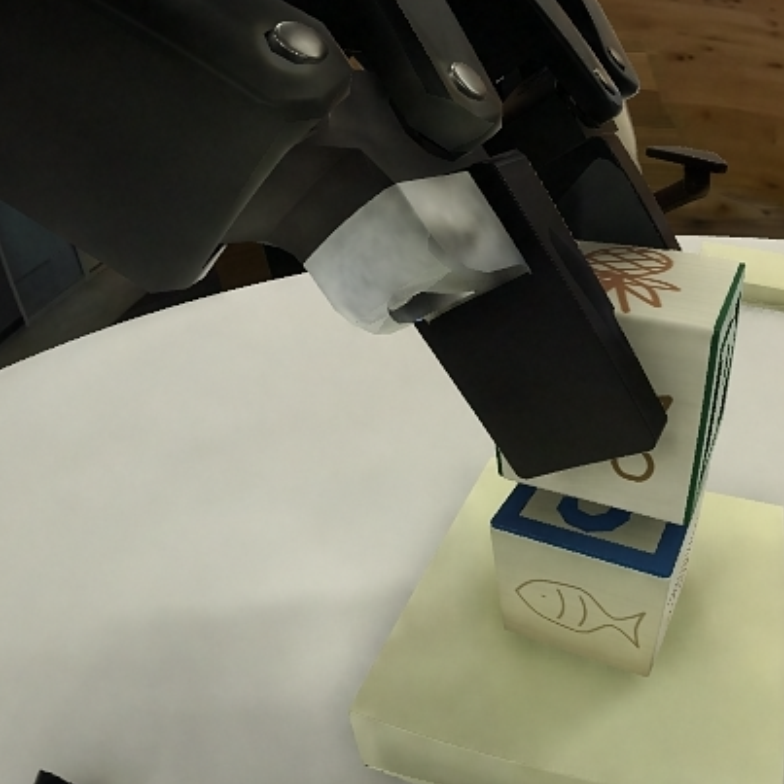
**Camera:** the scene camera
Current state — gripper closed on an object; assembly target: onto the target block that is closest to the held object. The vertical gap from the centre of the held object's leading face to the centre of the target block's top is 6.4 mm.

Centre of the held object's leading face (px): [620, 446]
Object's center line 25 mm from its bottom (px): [626, 302]
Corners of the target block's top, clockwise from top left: [559, 425], [711, 460], [672, 577], [487, 523]
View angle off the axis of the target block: 50 deg
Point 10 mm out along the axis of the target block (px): [610, 440]
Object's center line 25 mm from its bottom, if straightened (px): [627, 301]
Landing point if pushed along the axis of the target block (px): [618, 477]

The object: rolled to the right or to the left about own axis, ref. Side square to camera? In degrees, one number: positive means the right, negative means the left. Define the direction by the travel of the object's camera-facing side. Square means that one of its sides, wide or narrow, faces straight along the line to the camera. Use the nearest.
-16

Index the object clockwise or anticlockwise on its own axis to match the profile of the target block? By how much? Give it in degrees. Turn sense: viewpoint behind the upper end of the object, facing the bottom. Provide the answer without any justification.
0 deg

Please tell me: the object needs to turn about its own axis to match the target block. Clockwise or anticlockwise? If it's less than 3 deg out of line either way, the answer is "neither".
neither

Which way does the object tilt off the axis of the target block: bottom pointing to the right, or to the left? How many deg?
0 deg

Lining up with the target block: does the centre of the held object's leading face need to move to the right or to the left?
Left

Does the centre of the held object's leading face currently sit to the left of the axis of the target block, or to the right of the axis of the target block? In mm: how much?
Right, 1.6 mm

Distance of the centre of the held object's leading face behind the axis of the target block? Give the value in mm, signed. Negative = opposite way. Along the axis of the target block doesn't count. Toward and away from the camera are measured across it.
3.4

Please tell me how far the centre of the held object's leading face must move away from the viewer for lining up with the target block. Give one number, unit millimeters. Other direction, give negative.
-3.4
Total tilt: 1 deg
